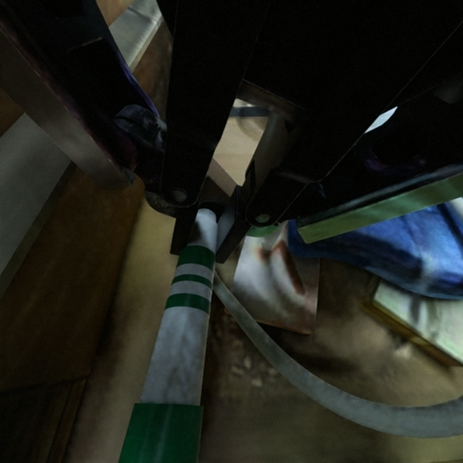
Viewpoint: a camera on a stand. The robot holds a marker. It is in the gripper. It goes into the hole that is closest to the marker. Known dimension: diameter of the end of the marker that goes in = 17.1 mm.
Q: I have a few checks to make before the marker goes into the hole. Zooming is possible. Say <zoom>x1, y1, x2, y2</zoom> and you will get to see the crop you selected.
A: <zoom>130, 150, 280, 300</zoom>
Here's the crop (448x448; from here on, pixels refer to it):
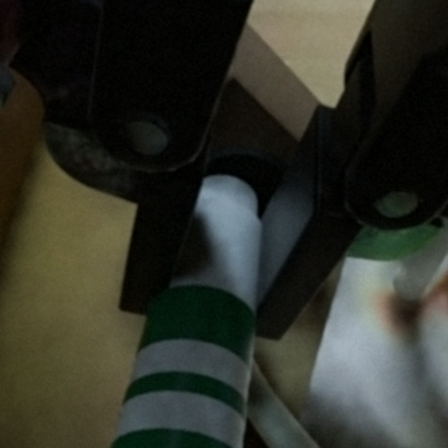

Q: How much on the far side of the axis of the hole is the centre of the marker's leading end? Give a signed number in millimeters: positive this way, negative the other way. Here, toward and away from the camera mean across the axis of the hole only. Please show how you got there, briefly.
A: Leading end at (224, 200), hole at (242, 192)
Gap along the axis ≈ 1.9 mm
Pushed straight in, it lands at (225, 194)
Its miss has a component of 4.7 px further from the camera
Scale that way ≈ 3.76 px/mm
Offset = 4.7 / 3.76 = 1.3 mm
=> 1.3

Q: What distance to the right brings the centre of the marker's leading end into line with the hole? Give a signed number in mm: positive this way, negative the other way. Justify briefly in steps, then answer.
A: Leading end at (224, 200), hole at (242, 192)
Gap along the axis ≈ 1.9 mm
Pushed straight in, it lands at (225, 194)
Its miss has a component of 16.7 px to the left
Scale that way ≈ 5.02 px/mm
Offset = 16.7 / 5.02 = 3.3 mm
=> 3.3

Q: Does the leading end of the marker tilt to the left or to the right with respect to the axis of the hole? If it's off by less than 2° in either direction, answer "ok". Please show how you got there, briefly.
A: Leading end at (224, 200)
30 mm back along its center line: (201, 324)
If it were straight, that would be at (205, 323)
The difference has a component of 3.9 px to the left
At about 6.27 px/mm, that's 3.9 / 6.27 = 0.6 mm
Its rear end leans asin(0.6 / 30) = 1° that way, so its leading end points to the right
=> ok
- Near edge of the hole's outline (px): (248, 154)
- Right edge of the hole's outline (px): (289, 199)
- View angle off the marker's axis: 42°
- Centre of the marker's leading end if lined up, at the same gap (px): (241, 198)
